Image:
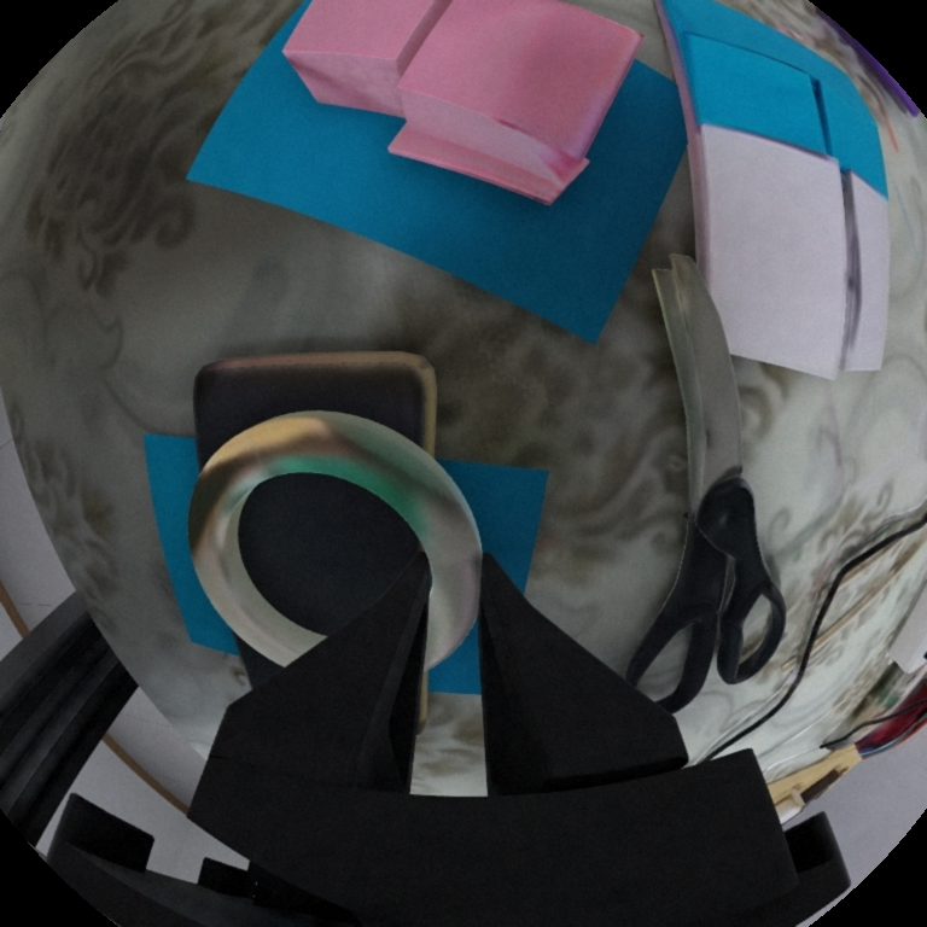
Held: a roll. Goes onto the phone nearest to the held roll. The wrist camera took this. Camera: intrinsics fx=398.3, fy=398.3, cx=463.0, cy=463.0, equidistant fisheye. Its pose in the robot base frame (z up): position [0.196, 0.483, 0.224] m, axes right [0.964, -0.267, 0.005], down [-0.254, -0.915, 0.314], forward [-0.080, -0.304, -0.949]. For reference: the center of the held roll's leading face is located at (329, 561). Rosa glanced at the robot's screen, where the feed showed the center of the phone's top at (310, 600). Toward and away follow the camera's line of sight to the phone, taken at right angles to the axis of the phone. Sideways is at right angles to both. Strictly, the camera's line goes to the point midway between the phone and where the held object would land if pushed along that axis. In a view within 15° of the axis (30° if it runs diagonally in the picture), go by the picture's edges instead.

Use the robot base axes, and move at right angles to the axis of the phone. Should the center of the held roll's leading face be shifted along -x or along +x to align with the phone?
-x
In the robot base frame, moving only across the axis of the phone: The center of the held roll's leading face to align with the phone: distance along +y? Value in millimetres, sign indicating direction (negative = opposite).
-17
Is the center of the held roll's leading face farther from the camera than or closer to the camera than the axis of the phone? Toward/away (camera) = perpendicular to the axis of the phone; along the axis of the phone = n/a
closer
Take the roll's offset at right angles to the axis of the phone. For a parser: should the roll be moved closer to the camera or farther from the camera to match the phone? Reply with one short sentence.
It should be moved farther from the camera.
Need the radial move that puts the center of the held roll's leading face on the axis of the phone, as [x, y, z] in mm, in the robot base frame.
[-17.9, -17.0, 0.0]
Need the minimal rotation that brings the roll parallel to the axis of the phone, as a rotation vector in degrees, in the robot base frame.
[1, -1, 0]
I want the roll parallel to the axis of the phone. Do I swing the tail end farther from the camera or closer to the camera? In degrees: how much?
farther, 1°
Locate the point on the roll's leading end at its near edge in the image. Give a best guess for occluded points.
(401, 434)
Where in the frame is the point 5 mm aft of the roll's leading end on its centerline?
(325, 570)
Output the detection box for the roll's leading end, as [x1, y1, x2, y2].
[203, 411, 481, 667]
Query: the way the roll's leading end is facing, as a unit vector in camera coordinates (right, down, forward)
[-0.01, -0.30, 0.95]
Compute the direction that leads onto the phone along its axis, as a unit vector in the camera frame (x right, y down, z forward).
[0.00, -0.31, 0.95]
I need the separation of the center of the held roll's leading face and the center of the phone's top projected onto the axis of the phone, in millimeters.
6 mm
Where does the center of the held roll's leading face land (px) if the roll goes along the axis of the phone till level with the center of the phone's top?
(335, 551)
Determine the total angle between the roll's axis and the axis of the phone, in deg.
1°
